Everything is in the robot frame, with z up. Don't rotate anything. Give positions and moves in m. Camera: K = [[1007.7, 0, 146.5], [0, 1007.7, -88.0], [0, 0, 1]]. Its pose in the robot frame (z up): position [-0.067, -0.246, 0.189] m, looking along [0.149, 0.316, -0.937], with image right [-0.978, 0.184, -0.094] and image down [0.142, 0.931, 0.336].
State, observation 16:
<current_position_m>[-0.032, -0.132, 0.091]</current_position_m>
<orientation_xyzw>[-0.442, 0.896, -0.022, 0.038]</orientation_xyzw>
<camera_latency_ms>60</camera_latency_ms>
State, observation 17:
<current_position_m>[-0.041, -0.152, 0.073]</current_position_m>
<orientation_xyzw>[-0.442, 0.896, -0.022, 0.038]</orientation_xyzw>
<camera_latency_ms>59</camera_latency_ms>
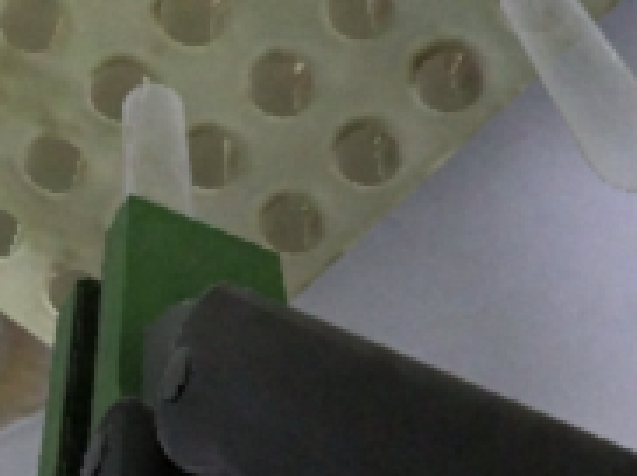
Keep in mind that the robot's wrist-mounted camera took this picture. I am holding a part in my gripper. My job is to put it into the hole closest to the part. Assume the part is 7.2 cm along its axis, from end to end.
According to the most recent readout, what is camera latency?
59 ms

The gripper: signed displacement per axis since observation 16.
[-0.009, -0.020, -0.018]

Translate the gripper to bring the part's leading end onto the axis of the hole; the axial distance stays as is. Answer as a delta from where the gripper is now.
[0.005, -0.003, 0.000]

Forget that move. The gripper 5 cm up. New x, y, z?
[-0.041, -0.152, 0.123]
